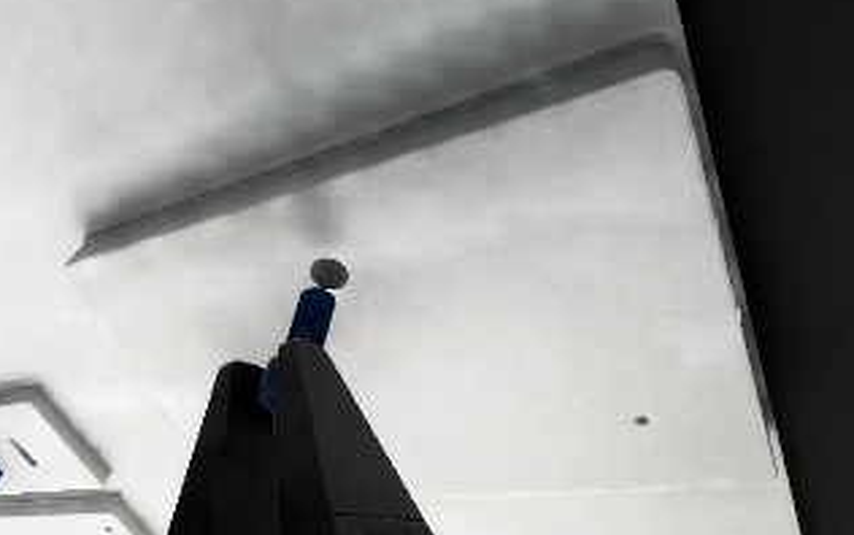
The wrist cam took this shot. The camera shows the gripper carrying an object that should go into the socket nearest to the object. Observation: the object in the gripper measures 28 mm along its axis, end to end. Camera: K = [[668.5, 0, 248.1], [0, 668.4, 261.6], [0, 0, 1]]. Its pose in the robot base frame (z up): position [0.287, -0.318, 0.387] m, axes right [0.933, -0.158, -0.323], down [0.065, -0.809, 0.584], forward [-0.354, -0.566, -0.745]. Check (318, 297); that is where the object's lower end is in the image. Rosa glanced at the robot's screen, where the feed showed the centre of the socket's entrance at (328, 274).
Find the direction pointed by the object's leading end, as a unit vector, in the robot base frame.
[-0.01, 0.17, -0.98]
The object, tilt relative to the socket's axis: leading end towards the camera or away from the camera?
Towards
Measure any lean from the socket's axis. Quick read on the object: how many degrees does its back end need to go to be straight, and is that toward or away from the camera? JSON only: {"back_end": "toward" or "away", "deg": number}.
{"back_end": "toward", "deg": 9}
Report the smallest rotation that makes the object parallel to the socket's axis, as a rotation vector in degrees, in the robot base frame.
[-10, 0, 0]
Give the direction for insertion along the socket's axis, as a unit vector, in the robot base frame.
[0.00, 0.00, -1.00]
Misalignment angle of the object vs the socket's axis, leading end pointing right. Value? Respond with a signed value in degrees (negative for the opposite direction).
-4
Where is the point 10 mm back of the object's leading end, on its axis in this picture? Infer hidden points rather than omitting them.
(308, 332)
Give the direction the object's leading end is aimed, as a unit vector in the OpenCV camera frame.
[0.28, -0.72, 0.64]
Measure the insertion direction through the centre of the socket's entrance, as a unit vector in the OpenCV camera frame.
[0.32, -0.58, 0.74]
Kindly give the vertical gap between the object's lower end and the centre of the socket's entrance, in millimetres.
9.0
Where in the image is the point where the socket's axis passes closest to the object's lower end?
(319, 298)
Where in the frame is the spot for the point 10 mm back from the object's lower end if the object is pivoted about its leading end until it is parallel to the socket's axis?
(306, 326)
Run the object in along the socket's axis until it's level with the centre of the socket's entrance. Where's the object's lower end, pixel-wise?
(327, 273)
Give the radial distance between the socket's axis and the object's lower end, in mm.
0.3
